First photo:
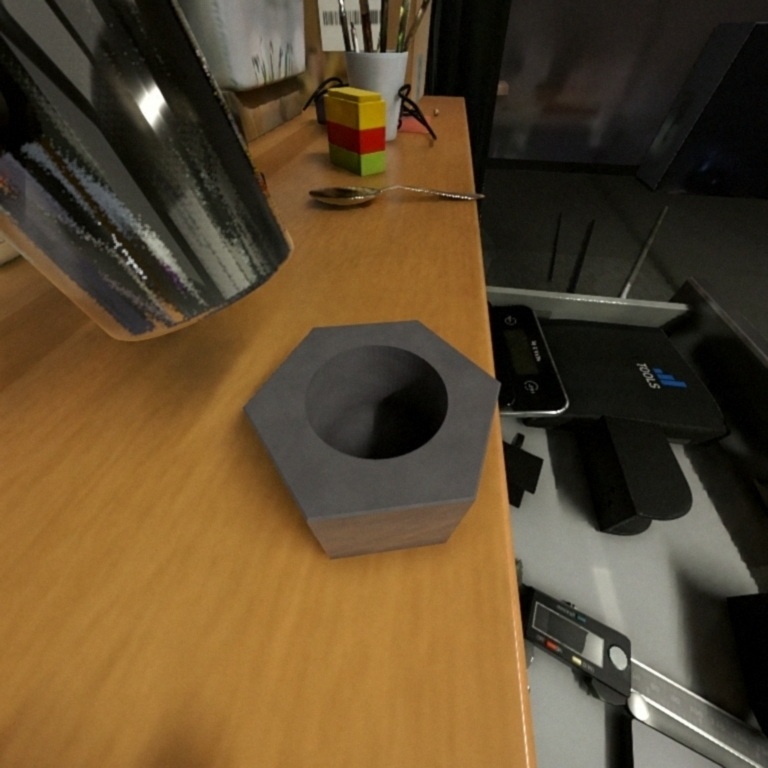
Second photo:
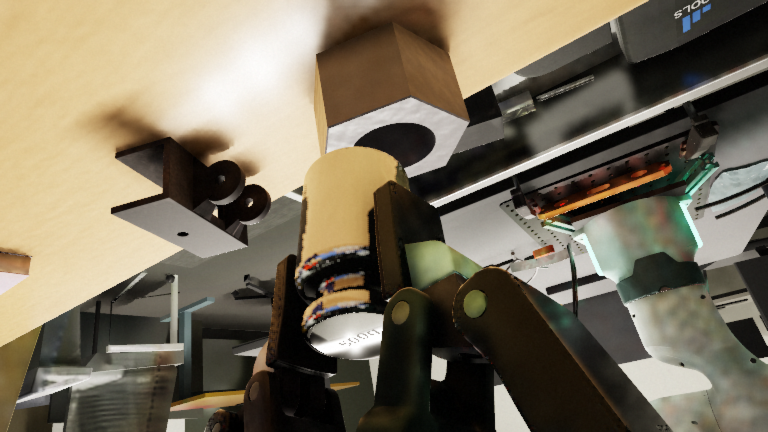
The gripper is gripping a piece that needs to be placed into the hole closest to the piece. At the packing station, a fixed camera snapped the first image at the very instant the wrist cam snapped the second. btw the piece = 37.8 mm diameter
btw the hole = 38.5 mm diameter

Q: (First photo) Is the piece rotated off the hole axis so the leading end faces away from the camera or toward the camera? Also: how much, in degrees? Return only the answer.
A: 12° toward
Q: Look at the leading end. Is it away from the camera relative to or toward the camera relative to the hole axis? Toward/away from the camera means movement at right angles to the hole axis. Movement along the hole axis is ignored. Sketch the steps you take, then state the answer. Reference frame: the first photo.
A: The first photo: leading end at (210, 285), hole at (376, 393)
The second photo: leading end at (356, 185), hole at (393, 149)
Let g be the gap along the axis, d the offset away from the first photo's camera, and s the offset to the right in the first photo
s ≈ -30.4 mm
In the first photo it looks 22.2 mm out along the axis: 0.62 g + 0.75 d + 0.24 s = 22.2
In the second photo it looks 9.7 mm out along the axis: 0.85 g - 0.43 d + 0.31 s = 9.7
Solving: g = 29.9 mm, d = 14.6 mm
=> away
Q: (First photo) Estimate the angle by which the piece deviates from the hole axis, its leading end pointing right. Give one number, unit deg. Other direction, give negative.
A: 14
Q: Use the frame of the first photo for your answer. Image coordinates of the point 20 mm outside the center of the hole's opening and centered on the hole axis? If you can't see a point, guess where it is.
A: (375, 337)
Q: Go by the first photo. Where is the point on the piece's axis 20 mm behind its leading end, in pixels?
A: (126, 170)
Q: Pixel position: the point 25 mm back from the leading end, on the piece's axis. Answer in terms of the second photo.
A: (357, 239)
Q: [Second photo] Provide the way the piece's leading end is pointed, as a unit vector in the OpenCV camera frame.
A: [-0.05, -0.75, 0.66]
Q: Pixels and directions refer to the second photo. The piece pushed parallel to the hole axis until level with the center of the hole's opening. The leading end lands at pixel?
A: (344, 118)
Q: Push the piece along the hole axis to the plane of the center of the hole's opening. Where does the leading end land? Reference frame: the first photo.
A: (256, 382)
